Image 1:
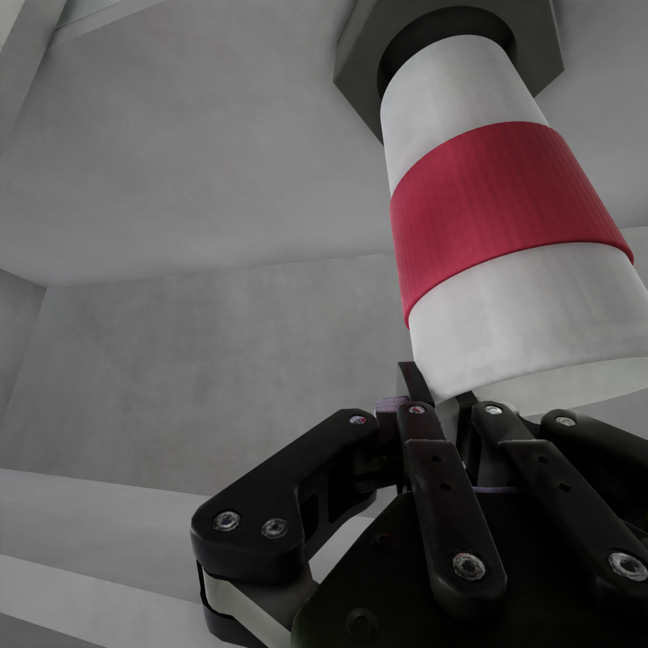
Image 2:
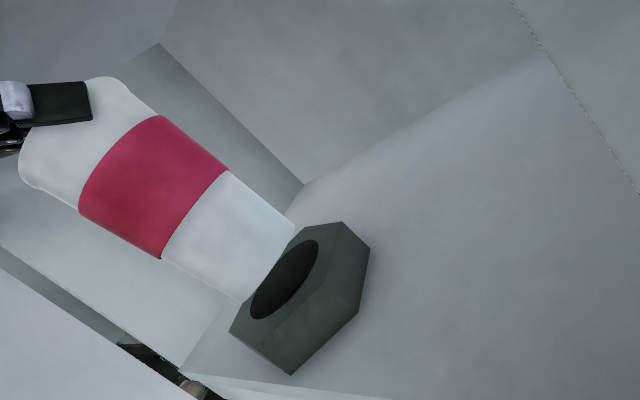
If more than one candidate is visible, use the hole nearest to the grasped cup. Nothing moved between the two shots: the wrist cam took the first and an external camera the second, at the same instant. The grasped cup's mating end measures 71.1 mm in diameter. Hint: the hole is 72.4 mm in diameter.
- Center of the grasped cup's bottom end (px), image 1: (443, 100)
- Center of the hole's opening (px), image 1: (444, 77)
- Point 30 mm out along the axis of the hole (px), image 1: (444, 120)
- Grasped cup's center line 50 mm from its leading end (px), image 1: (466, 172)
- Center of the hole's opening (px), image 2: (283, 277)
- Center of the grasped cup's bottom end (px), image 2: (268, 263)
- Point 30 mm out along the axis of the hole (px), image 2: (254, 252)
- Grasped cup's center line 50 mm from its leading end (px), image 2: (211, 224)
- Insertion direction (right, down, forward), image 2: [0.69, 0.67, 0.28]
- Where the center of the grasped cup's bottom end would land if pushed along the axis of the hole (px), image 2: (284, 276)
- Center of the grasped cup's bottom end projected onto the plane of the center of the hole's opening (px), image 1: (442, 78)

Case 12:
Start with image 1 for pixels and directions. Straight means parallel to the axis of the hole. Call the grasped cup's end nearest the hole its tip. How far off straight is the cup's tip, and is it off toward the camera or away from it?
2°, away from the camera

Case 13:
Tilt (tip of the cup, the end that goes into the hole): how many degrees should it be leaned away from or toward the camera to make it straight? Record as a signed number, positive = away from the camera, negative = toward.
-2°

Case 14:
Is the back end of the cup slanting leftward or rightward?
It slants rightward.

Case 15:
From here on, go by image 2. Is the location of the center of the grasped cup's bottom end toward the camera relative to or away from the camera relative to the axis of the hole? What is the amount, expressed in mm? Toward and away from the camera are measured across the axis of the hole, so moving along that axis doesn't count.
Toward, 0.3 mm

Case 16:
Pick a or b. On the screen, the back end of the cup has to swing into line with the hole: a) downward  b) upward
b

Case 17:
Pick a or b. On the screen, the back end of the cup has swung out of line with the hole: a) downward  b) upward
a
